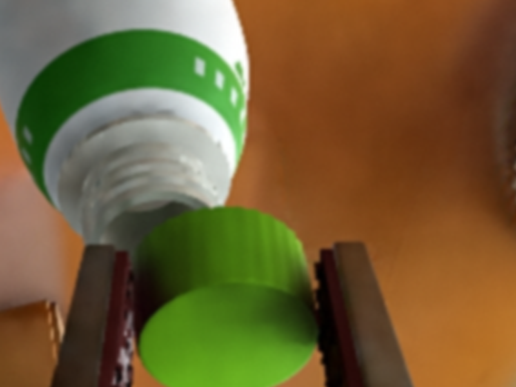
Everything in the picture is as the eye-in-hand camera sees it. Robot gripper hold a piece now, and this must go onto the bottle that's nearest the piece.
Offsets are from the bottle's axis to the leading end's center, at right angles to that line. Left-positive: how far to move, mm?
9.5 mm
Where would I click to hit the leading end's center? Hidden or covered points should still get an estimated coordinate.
[216, 269]
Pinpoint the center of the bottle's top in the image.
[155, 242]
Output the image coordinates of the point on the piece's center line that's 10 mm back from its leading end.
[223, 314]
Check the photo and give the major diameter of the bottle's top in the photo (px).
135 px
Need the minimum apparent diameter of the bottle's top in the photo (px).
95 px
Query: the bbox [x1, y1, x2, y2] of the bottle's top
[89, 190, 222, 289]
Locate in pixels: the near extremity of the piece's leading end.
[202, 207]
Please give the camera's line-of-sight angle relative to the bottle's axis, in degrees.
45°
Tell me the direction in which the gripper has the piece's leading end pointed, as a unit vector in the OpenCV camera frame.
[-0.04, -0.58, 0.81]
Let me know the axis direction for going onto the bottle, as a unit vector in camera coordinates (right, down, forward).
[-0.11, -0.55, 0.83]
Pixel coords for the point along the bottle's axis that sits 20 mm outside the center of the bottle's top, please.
[173, 326]
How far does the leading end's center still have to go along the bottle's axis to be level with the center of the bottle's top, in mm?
8.2 mm
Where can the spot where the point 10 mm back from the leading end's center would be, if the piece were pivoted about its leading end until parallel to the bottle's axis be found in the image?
[227, 312]
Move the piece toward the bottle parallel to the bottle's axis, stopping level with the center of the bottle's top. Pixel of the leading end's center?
[207, 236]
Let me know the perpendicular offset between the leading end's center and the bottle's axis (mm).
9.6 mm
